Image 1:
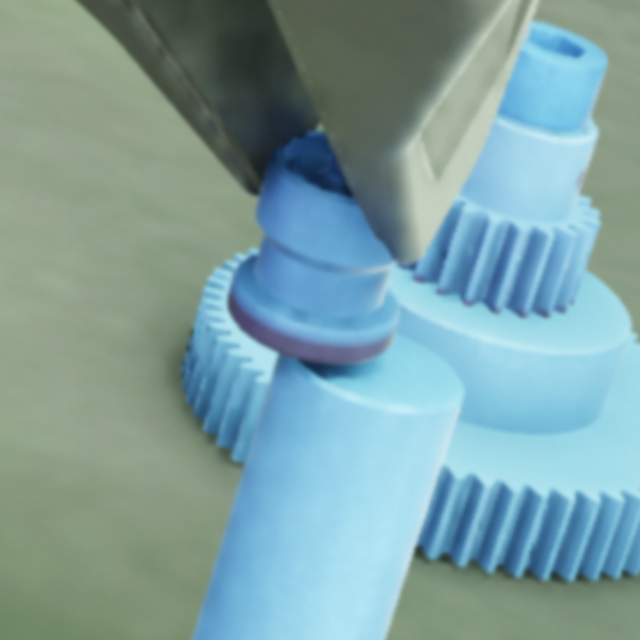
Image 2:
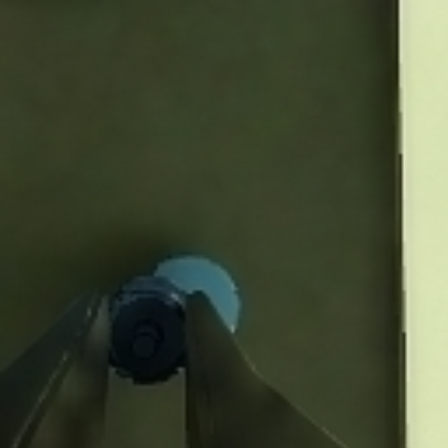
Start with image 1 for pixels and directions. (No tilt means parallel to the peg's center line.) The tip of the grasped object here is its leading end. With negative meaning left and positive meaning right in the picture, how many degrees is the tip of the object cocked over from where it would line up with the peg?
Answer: 2°
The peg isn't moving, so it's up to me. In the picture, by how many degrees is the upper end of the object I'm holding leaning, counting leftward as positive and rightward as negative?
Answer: 2°
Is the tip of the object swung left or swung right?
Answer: It's swung right.
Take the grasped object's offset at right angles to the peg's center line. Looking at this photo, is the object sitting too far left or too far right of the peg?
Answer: It's sitting too far left.
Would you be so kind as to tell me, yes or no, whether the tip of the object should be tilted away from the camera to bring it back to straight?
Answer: No
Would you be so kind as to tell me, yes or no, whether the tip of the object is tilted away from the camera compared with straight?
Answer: Yes
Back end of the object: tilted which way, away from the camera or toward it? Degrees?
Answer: Toward the camera, 4°
